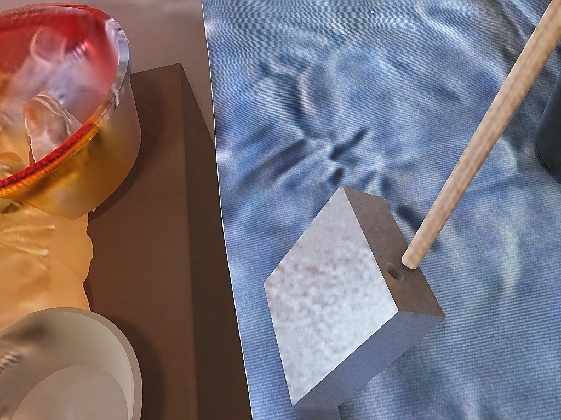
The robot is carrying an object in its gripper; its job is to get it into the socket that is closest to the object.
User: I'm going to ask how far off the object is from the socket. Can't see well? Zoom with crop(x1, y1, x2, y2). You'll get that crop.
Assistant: crop(360, 190, 490, 320)
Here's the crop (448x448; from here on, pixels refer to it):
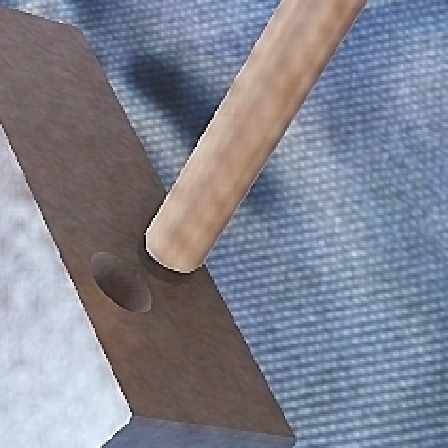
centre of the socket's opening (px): (121, 282)
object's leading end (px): (167, 259)
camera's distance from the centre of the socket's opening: 15.5 cm
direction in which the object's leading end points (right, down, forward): [-0.35, 0.83, 0.43]
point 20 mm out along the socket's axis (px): (267, 139)
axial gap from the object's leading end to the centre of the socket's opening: 3.2 mm
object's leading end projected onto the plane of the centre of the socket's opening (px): (145, 280)
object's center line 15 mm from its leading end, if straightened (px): (277, 153)
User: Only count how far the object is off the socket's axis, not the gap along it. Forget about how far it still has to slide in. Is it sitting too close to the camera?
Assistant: No
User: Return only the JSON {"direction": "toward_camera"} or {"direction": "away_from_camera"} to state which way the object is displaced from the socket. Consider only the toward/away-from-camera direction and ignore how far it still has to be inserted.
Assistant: {"direction": "away_from_camera"}
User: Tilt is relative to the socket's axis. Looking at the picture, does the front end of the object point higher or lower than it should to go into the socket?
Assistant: lower
